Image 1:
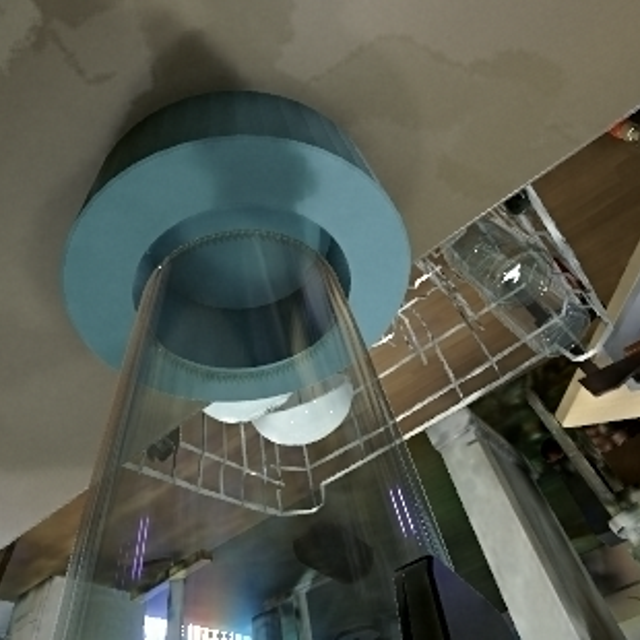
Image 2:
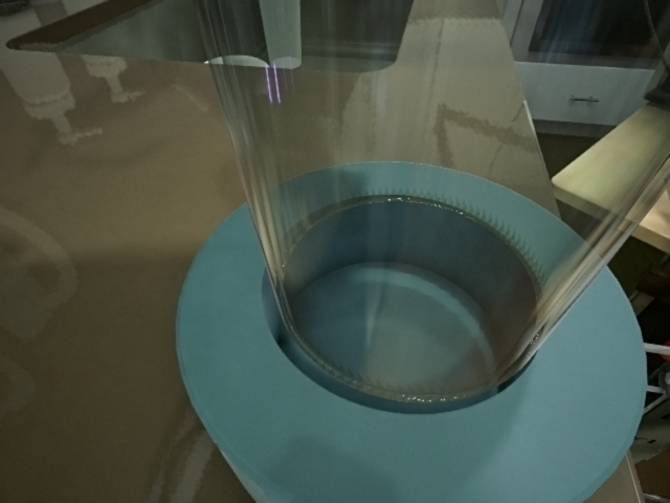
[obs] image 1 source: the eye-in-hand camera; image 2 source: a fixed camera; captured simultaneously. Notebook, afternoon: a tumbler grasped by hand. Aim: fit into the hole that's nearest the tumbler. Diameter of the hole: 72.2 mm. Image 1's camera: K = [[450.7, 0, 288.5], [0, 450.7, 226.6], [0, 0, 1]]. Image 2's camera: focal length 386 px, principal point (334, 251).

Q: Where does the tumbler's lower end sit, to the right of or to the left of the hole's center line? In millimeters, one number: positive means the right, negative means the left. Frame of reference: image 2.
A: +1.8

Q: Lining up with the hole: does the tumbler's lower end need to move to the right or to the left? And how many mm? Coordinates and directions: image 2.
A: left, 1.8 mm

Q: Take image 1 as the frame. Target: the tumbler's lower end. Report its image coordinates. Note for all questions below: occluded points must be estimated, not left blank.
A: (243, 309)

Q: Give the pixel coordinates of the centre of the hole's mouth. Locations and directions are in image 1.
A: (245, 297)

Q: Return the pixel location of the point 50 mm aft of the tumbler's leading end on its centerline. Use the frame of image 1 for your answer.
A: (253, 455)

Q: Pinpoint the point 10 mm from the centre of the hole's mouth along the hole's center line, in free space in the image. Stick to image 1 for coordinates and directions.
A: (246, 318)

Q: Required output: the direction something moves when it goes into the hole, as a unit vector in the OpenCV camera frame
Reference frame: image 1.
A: [-0.13, -0.55, 0.82]

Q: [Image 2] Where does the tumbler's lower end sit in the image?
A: (405, 277)

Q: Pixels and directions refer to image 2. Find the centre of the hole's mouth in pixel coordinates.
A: (398, 277)

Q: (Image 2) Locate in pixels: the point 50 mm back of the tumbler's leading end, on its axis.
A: (439, 74)

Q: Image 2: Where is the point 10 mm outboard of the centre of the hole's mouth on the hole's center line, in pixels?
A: (402, 250)

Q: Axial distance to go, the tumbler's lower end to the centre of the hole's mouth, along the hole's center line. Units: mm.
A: 2.9 mm

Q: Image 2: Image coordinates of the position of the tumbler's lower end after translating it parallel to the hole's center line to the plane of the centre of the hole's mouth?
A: (404, 285)

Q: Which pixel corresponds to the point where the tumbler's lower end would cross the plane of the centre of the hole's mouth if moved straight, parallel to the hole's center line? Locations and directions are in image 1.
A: (243, 303)

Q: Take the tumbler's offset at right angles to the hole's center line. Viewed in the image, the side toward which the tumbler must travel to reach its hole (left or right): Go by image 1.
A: Right
